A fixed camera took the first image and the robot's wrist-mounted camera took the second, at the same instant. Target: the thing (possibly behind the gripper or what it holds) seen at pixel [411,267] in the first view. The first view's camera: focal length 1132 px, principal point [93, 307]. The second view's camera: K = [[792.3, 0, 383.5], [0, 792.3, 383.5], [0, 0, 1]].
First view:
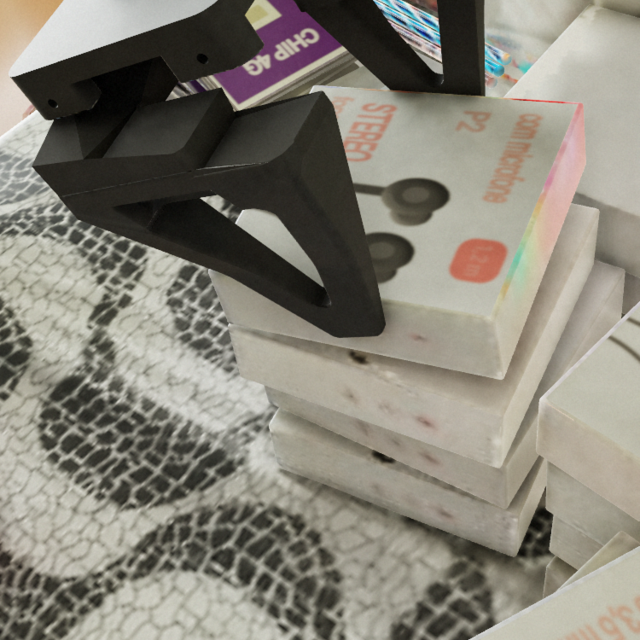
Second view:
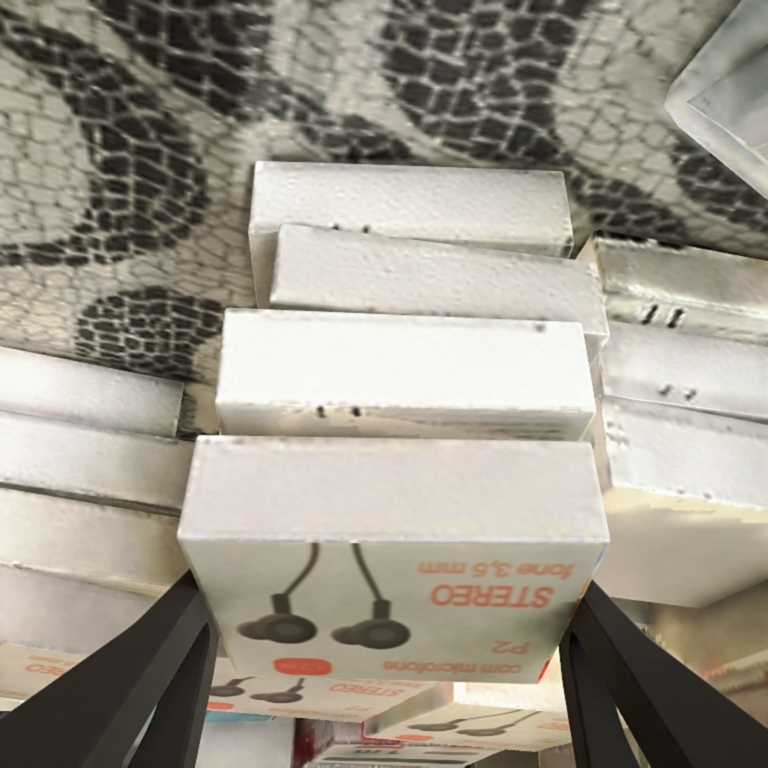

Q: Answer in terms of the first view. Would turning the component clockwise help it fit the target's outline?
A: Yes.

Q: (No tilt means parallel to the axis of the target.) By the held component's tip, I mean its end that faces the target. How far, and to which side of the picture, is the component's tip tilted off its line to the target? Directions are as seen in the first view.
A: 6° to the right

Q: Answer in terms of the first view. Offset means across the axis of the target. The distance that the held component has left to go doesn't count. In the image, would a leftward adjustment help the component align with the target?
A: No
